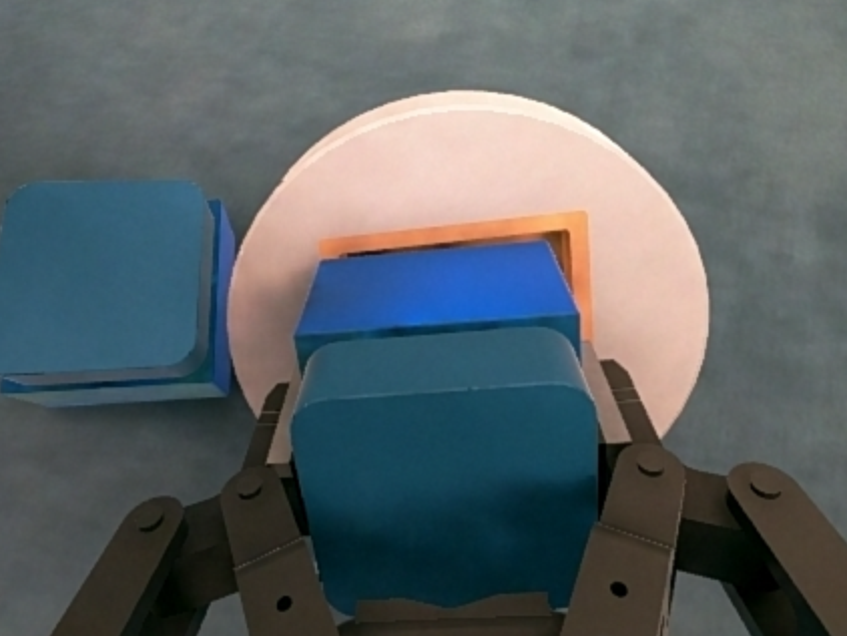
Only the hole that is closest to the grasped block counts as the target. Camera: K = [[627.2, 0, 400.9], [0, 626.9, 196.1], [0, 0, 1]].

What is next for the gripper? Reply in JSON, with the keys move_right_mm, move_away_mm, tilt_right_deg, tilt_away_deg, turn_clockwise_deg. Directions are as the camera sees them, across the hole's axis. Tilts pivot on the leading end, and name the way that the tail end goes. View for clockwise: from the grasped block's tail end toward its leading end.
{"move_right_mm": 6.3, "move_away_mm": -0.4, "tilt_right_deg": 0, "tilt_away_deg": -1, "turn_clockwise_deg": -1}
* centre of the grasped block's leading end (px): (442, 348)
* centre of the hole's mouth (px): (463, 342)
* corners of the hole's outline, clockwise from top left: (337, 254), (569, 228), (580, 422), (371, 440)
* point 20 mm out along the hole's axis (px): (468, 384)
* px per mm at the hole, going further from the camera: 3.0
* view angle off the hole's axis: 32°
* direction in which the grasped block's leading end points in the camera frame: [0.03, -0.35, 0.94]
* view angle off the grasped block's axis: 34°
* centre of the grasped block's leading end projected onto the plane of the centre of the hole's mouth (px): (442, 344)
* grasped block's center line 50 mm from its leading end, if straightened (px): (447, 479)
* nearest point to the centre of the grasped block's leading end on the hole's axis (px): (464, 345)
